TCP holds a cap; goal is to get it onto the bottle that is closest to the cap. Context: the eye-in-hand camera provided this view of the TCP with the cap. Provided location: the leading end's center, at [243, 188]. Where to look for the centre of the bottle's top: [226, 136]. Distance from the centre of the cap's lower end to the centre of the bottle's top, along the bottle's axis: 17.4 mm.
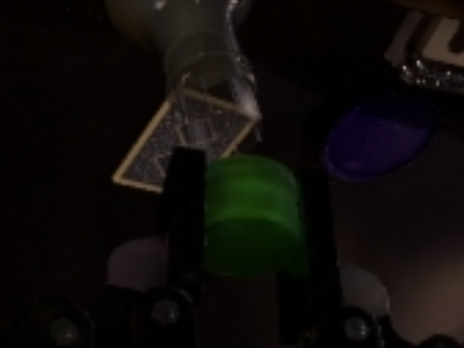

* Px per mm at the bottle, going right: 3.9
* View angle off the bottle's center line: 48°
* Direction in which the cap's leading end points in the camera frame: [0.00, -0.80, 0.60]
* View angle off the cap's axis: 52°
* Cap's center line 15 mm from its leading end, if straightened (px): [258, 239]
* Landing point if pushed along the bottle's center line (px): [226, 136]
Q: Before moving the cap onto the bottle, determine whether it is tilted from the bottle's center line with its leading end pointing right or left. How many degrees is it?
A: Right, 11°
